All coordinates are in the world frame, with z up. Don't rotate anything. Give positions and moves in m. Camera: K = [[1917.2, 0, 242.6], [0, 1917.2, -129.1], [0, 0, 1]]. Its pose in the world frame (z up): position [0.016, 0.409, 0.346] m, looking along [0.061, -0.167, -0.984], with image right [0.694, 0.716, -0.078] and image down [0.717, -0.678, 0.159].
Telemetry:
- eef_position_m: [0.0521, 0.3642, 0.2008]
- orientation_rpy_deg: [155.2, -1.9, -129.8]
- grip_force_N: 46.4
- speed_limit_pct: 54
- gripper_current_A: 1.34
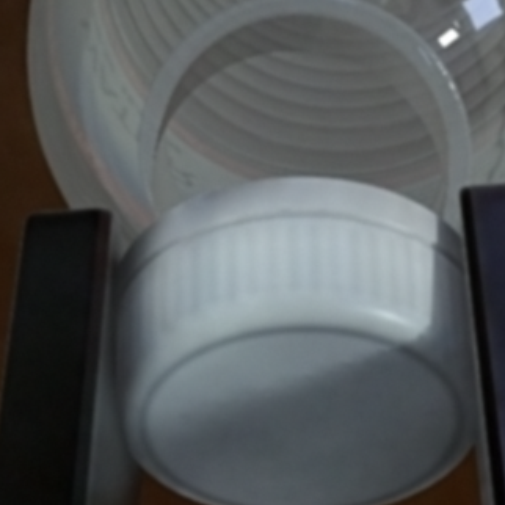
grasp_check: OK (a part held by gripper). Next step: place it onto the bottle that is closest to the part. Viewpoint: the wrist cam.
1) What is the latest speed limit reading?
54%
